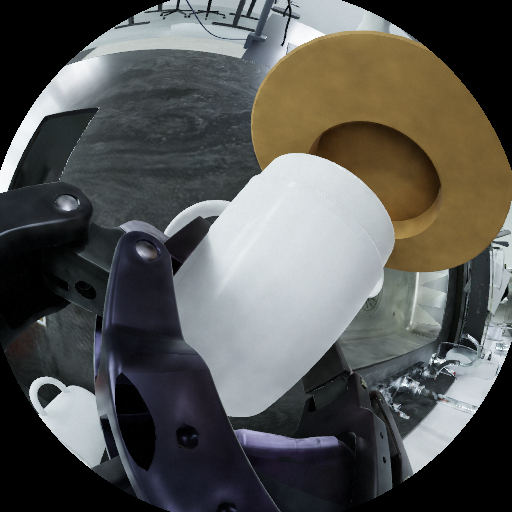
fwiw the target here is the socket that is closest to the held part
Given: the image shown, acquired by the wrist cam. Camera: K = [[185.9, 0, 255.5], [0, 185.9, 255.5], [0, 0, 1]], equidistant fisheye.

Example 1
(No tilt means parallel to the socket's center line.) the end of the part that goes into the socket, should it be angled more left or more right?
left
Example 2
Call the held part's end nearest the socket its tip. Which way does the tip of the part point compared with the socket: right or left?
Right
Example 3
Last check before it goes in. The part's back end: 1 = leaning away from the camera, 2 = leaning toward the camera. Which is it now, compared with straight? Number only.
1
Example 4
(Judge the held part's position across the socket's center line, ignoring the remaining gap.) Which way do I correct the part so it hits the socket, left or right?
right
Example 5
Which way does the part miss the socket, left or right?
left
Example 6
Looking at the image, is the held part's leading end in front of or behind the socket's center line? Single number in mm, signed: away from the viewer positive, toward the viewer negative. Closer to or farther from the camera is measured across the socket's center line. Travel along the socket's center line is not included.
6.9
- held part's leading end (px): (329, 210)
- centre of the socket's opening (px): (370, 190)
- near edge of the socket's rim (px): (399, 131)
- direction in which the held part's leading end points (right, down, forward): [0.63, -0.78, 0.03]
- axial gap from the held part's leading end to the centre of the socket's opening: 17.8 mm
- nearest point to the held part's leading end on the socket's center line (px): (360, 216)
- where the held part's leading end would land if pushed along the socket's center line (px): (342, 186)
